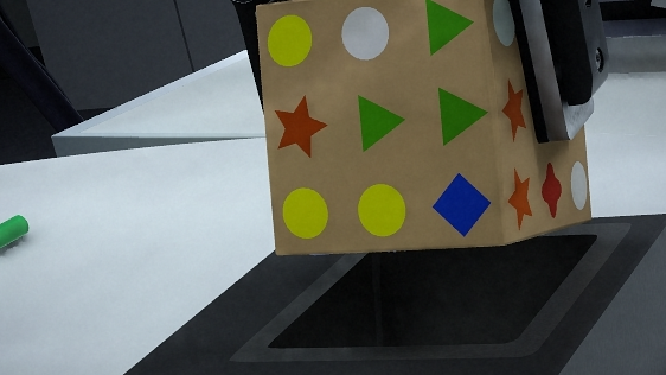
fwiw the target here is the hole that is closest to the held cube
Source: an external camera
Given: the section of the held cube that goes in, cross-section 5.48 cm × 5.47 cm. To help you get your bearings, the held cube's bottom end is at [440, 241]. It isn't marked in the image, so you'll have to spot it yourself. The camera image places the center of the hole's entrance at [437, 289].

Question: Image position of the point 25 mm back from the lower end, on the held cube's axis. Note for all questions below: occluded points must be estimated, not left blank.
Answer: [429, 129]

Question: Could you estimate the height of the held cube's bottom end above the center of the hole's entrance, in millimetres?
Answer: 11

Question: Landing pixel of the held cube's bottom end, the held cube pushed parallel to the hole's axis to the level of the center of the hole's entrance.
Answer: [450, 285]

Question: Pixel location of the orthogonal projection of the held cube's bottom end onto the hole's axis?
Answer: [427, 244]

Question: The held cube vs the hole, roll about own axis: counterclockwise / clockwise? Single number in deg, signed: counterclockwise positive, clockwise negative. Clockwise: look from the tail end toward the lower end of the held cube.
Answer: +1

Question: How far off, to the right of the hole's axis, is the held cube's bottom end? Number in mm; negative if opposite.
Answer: +3

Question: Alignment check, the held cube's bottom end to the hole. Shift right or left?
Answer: left

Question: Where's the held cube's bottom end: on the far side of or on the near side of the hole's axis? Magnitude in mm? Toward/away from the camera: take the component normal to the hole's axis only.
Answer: 1 mm to the far side

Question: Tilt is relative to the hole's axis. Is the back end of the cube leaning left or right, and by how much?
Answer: Right, 7°

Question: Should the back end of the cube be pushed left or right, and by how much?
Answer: Left, 7°

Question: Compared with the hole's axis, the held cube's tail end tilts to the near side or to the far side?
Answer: far side

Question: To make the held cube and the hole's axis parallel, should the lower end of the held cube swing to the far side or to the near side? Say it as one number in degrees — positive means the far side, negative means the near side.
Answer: +15

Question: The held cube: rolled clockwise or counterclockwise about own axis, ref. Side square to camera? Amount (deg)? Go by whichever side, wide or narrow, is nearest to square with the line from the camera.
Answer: 25° clockwise
